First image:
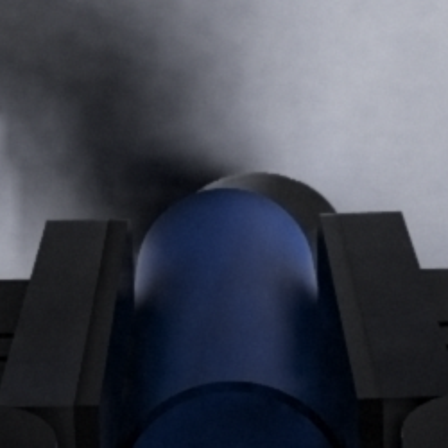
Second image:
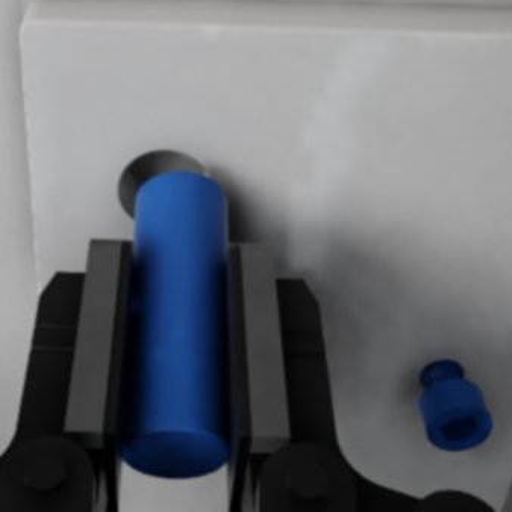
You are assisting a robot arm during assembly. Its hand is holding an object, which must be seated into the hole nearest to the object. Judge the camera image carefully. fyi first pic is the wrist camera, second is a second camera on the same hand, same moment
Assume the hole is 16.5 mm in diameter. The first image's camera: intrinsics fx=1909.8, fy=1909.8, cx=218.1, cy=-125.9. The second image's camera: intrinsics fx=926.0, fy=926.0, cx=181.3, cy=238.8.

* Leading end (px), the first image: (225, 272)
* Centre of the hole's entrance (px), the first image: (256, 253)
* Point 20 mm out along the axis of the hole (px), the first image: (261, 384)
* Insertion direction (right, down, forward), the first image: [0.00, -0.36, 0.93]
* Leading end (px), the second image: (181, 200)
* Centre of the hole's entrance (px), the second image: (165, 191)
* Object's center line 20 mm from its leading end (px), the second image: (179, 292)
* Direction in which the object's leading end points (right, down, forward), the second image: [0.02, -0.77, 0.63]
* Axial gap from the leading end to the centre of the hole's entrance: 3 mm
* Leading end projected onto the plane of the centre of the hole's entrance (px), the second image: (181, 191)
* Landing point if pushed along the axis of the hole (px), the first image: (224, 254)
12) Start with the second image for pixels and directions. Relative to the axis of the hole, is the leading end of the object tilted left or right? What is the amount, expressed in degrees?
Right, 1°
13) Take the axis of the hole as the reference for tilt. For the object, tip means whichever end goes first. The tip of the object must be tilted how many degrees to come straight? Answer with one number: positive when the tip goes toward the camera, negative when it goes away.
-15°
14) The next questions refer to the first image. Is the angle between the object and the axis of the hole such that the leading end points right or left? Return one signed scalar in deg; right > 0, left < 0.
-1
